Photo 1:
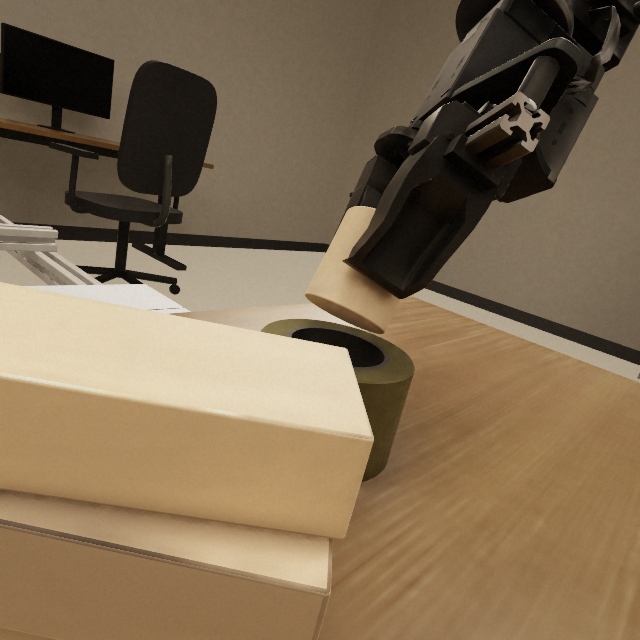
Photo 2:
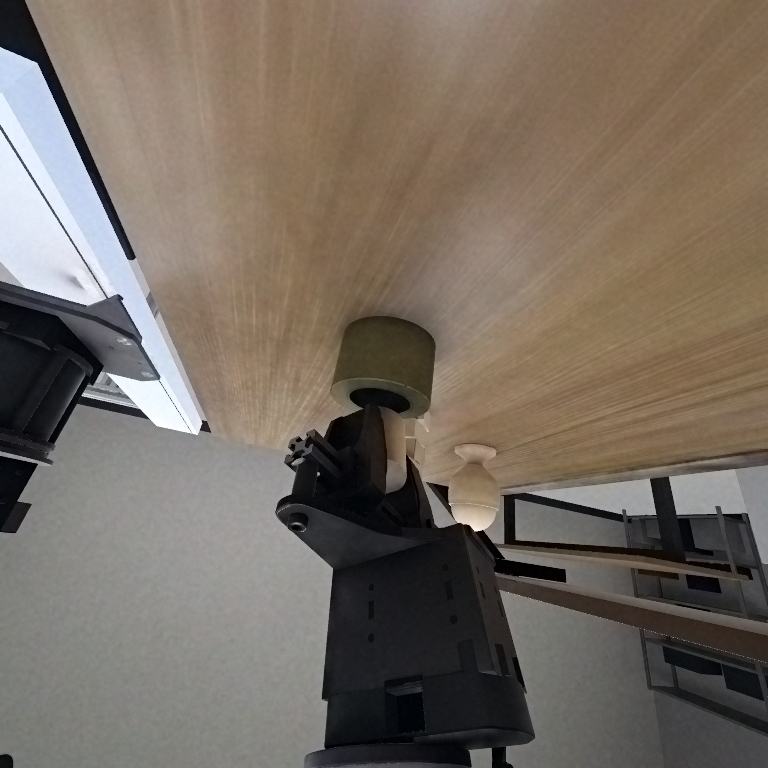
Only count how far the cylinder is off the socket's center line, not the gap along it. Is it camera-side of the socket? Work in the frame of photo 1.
Yes.
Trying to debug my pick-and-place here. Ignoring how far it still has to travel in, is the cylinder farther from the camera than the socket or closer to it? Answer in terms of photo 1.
Closer
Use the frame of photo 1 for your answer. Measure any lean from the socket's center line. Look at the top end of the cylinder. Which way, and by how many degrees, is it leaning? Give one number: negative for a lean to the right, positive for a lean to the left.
-12°
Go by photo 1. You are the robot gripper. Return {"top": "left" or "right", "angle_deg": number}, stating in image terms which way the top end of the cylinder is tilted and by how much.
{"top": "right", "angle_deg": 12}
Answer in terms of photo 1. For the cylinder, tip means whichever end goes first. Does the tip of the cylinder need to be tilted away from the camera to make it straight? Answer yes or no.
yes
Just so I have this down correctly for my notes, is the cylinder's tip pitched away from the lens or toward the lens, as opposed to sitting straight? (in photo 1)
Toward
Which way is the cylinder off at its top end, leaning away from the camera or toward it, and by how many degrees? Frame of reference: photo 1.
Away from the camera, 23°
